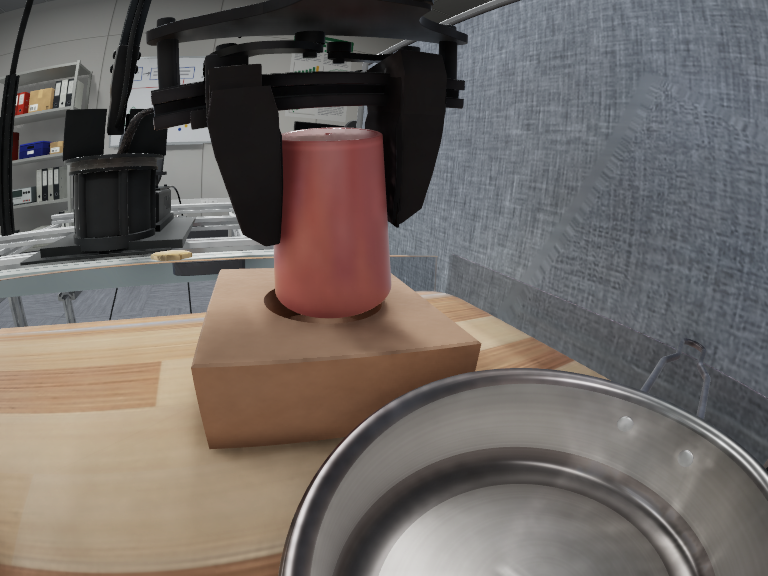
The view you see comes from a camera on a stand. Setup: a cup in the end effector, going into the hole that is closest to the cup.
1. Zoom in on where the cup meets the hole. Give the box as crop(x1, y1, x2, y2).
crop(190, 150, 470, 430)
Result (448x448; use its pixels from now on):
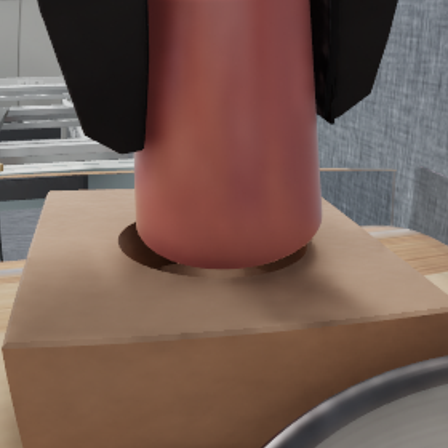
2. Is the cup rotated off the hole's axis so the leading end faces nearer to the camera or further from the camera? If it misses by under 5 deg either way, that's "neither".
Further
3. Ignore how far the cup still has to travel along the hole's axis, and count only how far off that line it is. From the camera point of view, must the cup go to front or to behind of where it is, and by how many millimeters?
To front, 1.6 mm
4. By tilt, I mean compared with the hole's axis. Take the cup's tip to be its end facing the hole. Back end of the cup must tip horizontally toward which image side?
Right
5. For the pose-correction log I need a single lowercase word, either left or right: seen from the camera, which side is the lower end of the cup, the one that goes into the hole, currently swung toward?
right
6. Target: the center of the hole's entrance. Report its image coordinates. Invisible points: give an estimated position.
[212, 238]
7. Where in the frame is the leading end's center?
[228, 212]
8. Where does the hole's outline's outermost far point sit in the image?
[214, 210]
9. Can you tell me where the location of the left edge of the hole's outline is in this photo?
[119, 234]
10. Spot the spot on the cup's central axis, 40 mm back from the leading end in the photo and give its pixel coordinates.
[222, 38]
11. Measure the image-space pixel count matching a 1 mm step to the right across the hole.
4.4
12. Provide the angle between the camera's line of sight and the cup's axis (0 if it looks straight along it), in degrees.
58.0 deg
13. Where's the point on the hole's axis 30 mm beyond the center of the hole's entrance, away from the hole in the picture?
[218, 105]
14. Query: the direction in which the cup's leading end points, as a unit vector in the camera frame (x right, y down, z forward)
[-0.03, 0.84, 0.54]
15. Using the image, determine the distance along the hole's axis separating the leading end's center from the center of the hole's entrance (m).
0.0058 m
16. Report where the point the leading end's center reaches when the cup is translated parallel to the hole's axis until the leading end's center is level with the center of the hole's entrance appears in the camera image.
[227, 236]
